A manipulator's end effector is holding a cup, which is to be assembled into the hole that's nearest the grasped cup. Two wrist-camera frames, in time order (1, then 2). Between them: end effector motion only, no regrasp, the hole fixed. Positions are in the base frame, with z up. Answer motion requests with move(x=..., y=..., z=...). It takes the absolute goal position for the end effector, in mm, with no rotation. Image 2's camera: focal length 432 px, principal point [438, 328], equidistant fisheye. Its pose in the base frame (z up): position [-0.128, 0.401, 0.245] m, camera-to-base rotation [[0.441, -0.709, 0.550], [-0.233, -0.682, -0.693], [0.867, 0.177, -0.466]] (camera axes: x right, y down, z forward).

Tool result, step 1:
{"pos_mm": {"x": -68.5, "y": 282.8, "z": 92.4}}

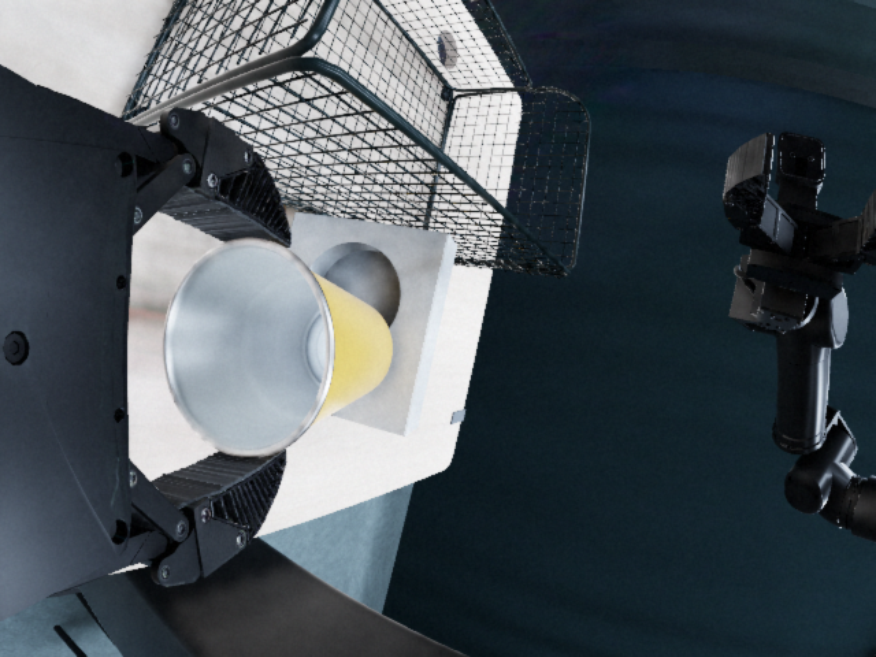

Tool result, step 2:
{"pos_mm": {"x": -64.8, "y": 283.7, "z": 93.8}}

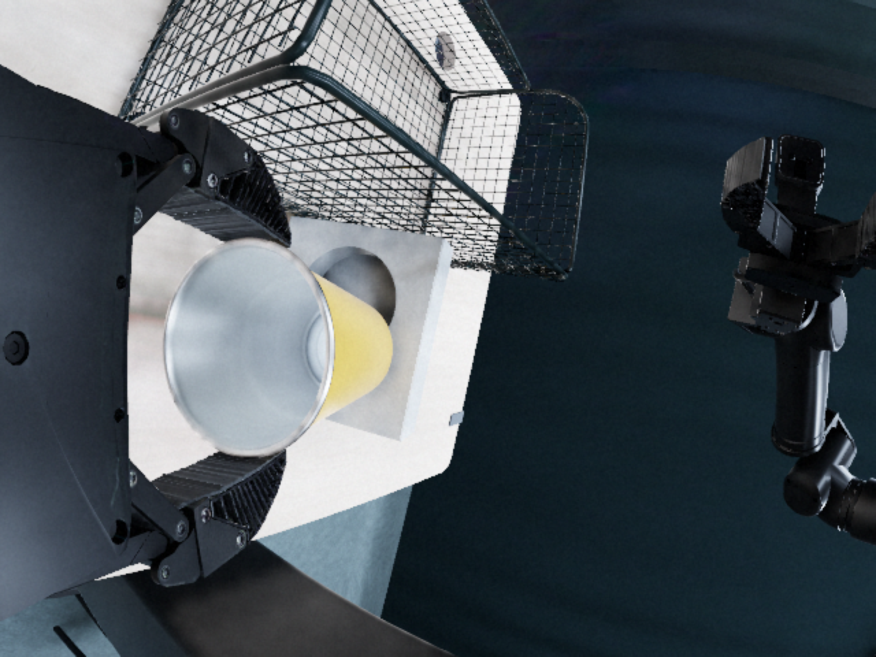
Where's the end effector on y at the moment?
283.7
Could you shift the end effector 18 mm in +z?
move(x=-64.8, y=283.7, z=111.8)
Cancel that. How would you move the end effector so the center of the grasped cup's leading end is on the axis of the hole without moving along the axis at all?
move(x=-43.6, y=303.6, z=84.9)
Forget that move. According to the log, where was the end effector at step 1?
{"x": -68.5, "y": 282.8, "z": 92.4}
